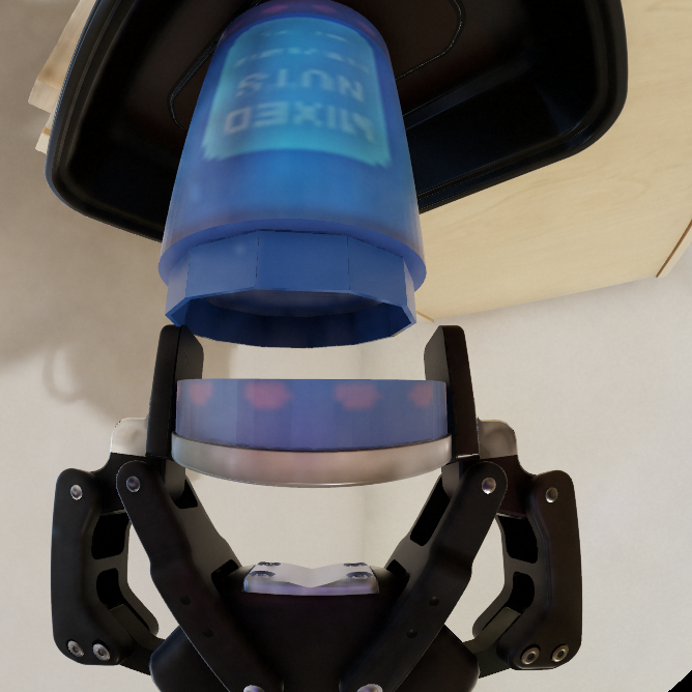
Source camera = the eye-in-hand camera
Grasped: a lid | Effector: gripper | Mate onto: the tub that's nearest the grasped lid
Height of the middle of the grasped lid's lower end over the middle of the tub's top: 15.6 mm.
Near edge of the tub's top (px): [286, 289]
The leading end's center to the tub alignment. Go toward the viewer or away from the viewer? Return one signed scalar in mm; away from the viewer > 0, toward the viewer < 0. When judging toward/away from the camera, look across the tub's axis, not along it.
-7.1
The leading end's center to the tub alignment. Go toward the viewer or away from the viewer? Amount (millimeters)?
Toward, 7.1 mm
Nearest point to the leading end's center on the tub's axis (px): [290, 387]
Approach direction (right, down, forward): [-0.01, -0.95, 0.30]
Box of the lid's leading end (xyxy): [178, 378, 445, 393]
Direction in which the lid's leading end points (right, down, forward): [0.00, -0.95, 0.30]
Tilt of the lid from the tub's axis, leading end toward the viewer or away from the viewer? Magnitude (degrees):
Away, 0.1 deg
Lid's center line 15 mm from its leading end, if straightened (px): [312, 442]
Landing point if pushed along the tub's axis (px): [311, 334]
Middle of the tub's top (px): [291, 328]
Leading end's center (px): [311, 388]
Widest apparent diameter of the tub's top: 248 px
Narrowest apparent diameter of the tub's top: 58 px
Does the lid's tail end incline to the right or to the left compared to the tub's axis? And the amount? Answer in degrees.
Left, 0.6 deg
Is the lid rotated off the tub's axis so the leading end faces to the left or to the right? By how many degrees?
Right, 0.6 deg
